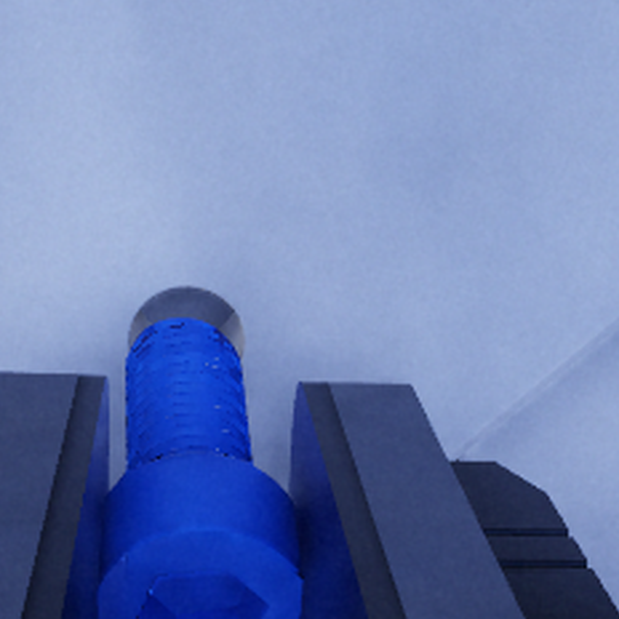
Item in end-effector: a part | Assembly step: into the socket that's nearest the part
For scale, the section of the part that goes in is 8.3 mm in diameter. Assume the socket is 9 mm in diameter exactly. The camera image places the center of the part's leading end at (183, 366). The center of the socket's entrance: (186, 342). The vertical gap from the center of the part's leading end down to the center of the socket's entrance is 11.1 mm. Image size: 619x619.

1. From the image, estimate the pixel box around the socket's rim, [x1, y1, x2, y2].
[129, 288, 242, 396]
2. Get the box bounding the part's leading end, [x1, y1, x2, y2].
[125, 316, 241, 414]
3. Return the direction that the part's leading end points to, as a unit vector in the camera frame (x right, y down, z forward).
[-0.09, -0.58, 0.81]
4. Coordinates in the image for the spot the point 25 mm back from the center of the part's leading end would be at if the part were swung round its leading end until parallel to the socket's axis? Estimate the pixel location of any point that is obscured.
(180, 515)
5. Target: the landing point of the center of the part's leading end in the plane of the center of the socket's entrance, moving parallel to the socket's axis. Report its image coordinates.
(184, 317)
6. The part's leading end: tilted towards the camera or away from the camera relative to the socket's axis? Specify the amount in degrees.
Towards, 11°
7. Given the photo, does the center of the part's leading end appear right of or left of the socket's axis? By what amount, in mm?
Left, 0.2 mm
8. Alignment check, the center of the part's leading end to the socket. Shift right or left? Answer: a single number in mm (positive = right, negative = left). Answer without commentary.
0.2
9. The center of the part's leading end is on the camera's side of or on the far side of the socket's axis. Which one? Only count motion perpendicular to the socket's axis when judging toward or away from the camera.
Camera's side
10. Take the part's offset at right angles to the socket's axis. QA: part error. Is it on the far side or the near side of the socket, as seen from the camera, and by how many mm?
Near side, 2.1 mm
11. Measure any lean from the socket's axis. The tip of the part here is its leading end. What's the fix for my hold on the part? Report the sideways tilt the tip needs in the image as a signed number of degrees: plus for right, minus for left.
3°
